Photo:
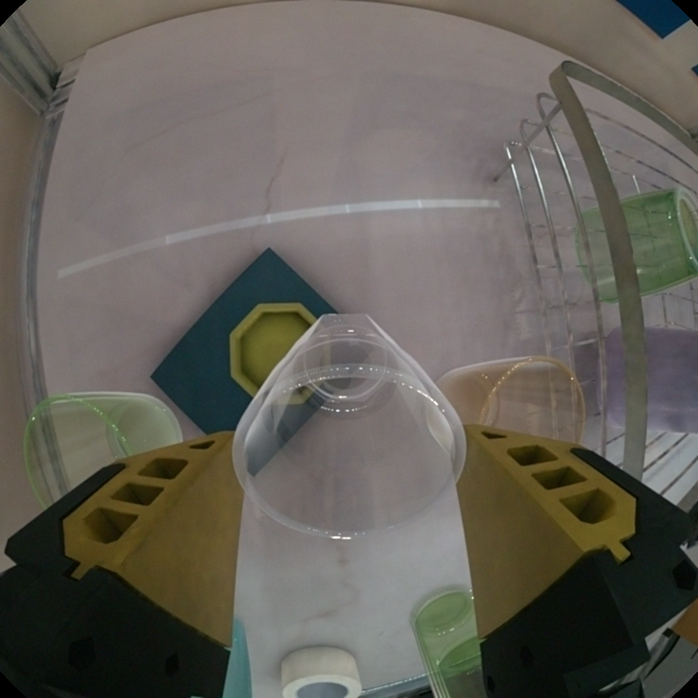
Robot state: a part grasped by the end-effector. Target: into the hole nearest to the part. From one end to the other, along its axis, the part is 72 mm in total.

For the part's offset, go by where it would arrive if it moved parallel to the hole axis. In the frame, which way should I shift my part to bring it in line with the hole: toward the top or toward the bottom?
top
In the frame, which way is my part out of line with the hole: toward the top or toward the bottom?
bottom
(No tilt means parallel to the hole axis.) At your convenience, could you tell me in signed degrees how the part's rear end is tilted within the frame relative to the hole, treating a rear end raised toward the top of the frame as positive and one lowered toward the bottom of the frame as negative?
-23°
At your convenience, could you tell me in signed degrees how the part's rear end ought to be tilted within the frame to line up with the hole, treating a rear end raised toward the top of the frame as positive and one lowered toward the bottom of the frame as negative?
+23°
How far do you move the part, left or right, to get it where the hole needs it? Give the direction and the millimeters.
31.0 mm left
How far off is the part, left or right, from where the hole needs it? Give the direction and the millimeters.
31.0 mm right
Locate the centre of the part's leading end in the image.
(345,360)
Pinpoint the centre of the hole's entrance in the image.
(280,354)
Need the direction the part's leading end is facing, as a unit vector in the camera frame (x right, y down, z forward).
[-0.03, -0.39, 0.92]
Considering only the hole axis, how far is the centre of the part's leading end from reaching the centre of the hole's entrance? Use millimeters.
Unclear from nearly end-on: probably 17 to 36 mm. A side view would settle it.
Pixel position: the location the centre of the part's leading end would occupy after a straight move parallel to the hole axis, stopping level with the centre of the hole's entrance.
(337,358)
